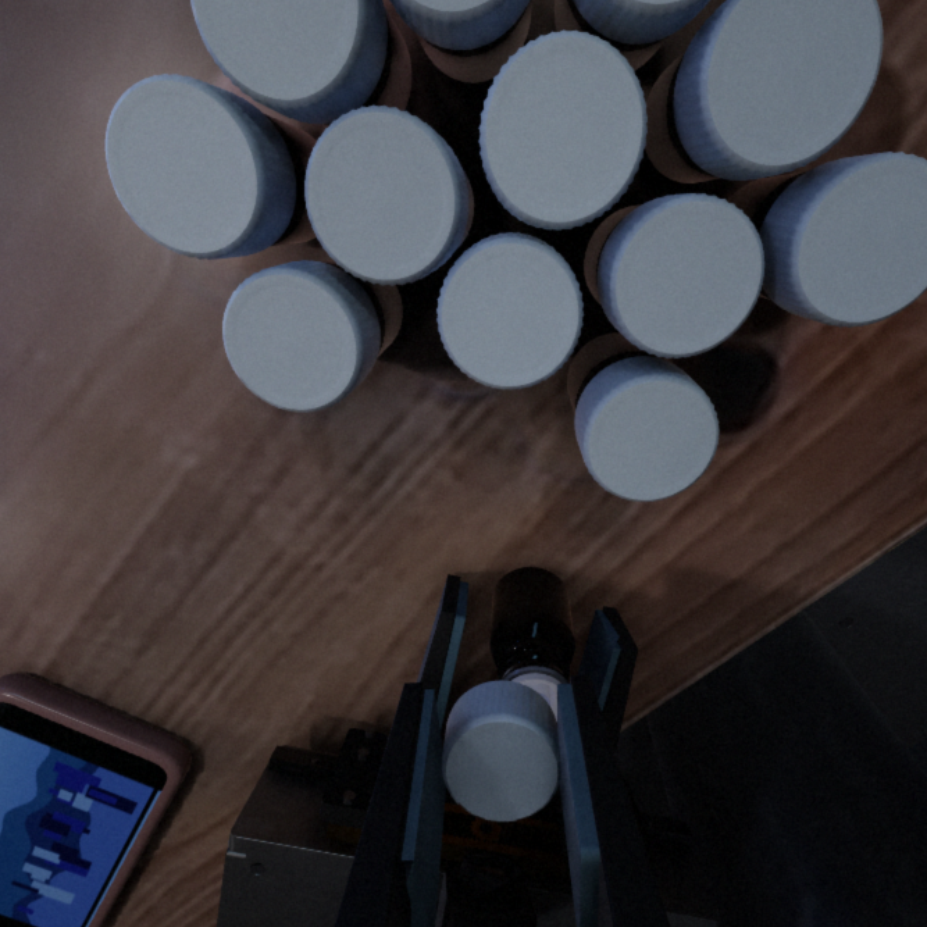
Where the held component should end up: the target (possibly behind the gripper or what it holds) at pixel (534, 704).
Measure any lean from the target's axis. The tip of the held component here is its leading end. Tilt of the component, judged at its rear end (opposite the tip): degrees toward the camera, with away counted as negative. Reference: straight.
15.1°
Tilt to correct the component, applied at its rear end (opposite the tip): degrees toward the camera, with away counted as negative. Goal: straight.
-15.1°
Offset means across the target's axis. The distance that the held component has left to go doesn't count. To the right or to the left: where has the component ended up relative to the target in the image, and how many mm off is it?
To the left, 8.4 mm
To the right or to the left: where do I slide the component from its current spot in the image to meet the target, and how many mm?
To the right, 8.4 mm
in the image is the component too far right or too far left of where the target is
too far left
